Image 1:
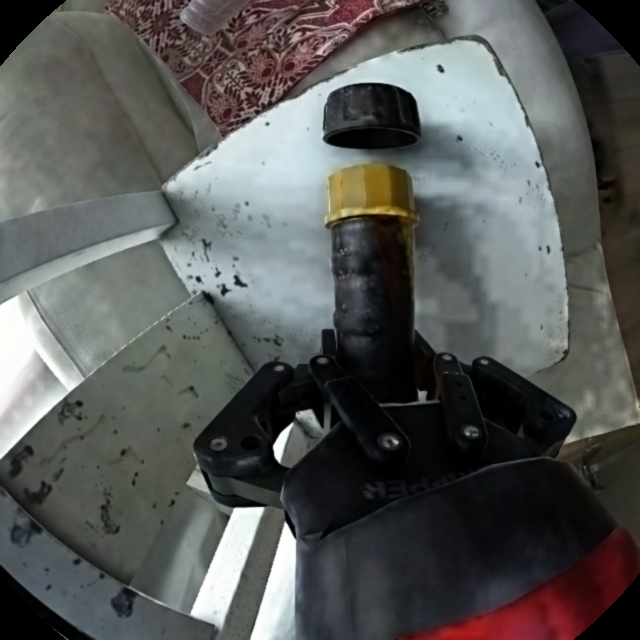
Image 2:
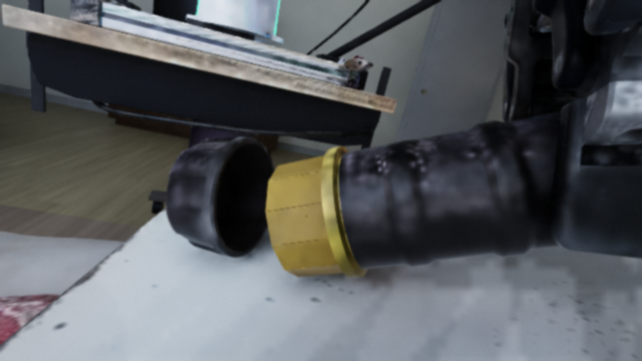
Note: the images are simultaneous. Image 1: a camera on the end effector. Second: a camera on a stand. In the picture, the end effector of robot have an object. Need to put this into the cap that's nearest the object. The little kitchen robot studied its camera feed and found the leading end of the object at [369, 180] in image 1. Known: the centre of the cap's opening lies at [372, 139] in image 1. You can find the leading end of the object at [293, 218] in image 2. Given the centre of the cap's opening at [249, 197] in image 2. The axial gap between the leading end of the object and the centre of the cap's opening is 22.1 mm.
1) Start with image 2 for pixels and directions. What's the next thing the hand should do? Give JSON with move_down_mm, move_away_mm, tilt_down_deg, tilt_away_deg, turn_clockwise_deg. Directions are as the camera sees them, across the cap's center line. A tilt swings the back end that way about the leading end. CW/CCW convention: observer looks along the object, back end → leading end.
{"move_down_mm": -6.4, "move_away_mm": 0.4, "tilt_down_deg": 15, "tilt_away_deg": 3, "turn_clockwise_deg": 0}
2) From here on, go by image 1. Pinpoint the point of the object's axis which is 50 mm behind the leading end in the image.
[374, 270]
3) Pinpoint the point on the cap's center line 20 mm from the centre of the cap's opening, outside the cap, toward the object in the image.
[374, 175]
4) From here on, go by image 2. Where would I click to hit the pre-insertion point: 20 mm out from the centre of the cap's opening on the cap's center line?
[291, 202]
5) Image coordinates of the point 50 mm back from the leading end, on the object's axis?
[418, 200]
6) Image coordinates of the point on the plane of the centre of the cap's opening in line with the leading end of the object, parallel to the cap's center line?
[246, 212]
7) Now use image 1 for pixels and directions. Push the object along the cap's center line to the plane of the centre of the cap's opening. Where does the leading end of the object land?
[367, 142]
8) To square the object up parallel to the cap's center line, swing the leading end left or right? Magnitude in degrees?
right, 2°
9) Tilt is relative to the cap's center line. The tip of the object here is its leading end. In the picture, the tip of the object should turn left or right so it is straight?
right
